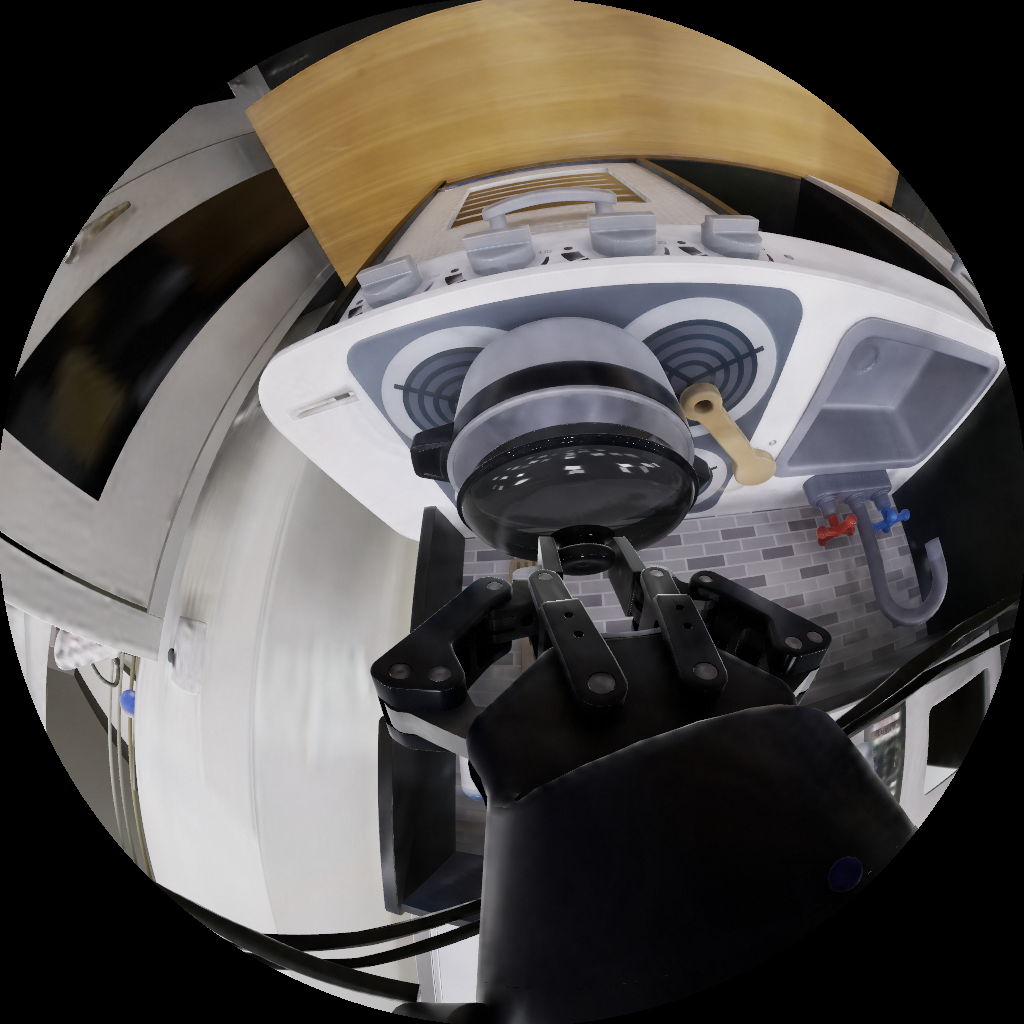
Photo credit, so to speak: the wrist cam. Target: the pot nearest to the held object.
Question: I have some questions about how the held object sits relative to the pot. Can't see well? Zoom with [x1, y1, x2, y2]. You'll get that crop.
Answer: [380, 260, 810, 690]
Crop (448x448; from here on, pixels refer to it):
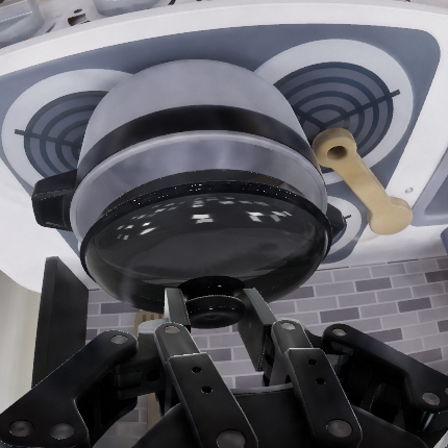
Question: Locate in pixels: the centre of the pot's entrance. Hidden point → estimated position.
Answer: (200, 228)
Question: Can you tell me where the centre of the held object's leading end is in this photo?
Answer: (205, 243)
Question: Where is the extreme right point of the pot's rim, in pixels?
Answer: (319, 219)
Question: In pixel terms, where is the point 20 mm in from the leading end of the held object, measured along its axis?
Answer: (209, 280)
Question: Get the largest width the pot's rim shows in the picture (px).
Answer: 246
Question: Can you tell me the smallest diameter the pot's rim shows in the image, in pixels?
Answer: 137
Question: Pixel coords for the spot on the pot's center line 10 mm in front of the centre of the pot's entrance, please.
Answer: (202, 246)
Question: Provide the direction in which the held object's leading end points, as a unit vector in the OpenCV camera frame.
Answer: [0.01, -0.89, 0.45]
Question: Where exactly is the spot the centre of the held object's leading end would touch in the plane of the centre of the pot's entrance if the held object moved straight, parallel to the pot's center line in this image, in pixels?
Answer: (205, 234)
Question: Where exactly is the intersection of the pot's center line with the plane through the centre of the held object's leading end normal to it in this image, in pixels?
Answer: (201, 237)
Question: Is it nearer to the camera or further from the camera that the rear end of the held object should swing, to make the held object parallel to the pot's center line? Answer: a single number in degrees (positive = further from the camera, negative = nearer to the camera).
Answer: 0.4
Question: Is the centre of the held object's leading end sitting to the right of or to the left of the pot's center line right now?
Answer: Right
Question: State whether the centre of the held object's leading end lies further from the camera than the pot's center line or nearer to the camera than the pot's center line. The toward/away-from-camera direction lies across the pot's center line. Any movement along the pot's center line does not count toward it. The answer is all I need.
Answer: Further
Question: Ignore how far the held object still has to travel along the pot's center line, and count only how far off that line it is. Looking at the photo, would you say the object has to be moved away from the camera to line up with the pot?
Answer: No
